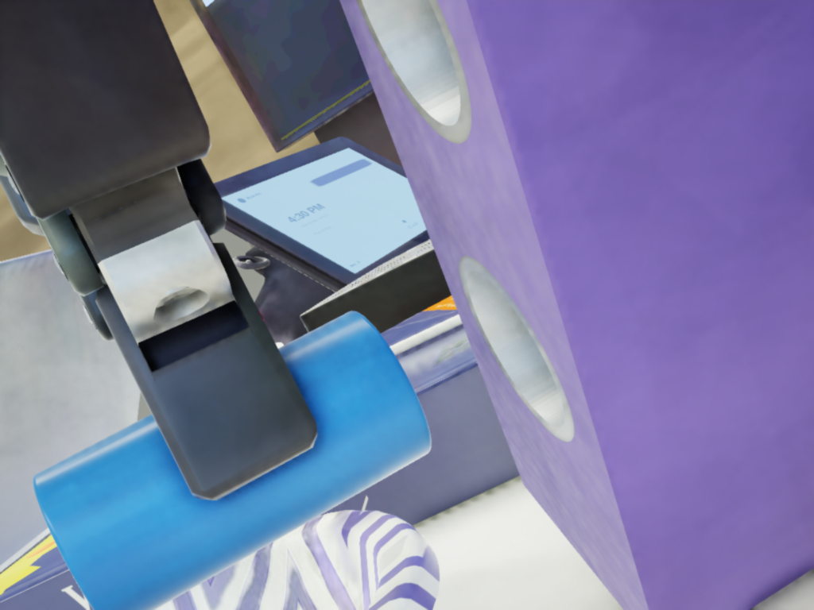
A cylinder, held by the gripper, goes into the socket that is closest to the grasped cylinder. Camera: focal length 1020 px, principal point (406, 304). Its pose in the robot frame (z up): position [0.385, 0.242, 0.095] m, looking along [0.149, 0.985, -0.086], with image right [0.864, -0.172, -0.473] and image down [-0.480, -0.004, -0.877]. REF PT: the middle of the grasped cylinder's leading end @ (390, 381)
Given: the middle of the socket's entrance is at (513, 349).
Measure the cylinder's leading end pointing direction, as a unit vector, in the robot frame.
[0.99, 0.11, -0.03]
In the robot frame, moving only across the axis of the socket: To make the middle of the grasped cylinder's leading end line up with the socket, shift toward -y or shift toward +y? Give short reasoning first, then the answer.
Move toward the bottom of the picture ≈ 5.7 mm, along [0.00, -0.16, -0.99]
Move further from the camera ≈ -16.5 mm, along [0.00, 0.99, -0.16]
y: 5.7 × -0.16 + -16.5 × 0.99 = -17.2 mm
Answer: -y
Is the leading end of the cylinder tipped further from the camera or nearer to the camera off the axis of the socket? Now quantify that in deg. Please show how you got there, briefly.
If it were straight, the cylinder would be seen about 84° from end-on
It's seen about 78° from end-on
Its back end leans 84 - 78 = 6° nearer to the camera, so its leading end points further from the camera
Answer: Further, 6°
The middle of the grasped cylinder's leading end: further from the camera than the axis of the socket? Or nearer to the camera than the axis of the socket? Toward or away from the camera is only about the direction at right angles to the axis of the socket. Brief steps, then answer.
Leading end at (390, 381), socket at (513, 349)
Gap along the axis ≈ 18.9 mm
Pushed straight in, it lands at (480, 330)
Its miss has a component of 19.8 px further from the camera
Scale that way ≈ 1.2 px/mm
Offset = 19.8 / 1.2 = 16.5 mm
Answer: Further
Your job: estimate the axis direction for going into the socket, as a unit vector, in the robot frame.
[1.00, 0.00, 0.00]
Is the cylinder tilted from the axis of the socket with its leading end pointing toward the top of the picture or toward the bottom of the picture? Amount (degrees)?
Down, 1°
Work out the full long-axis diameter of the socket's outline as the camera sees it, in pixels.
180 px
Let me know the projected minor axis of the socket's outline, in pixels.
40 px
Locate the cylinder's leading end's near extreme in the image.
(405, 370)
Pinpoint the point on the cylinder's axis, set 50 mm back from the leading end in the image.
(133, 523)
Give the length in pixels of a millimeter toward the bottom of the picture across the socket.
6.1
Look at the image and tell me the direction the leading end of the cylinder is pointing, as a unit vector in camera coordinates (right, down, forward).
[0.85, -0.45, 0.26]
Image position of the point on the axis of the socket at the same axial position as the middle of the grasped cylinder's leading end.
(415, 405)
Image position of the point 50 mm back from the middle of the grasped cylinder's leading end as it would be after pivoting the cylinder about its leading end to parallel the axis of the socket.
(138, 524)
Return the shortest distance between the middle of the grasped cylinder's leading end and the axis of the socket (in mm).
17.5 mm
